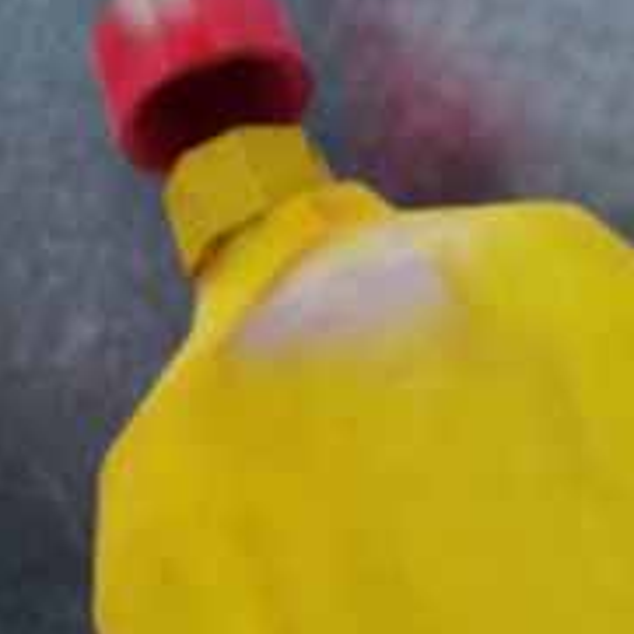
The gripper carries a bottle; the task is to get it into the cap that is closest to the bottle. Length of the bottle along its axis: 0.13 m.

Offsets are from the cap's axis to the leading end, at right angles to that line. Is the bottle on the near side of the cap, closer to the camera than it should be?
No
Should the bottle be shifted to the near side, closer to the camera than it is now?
Yes
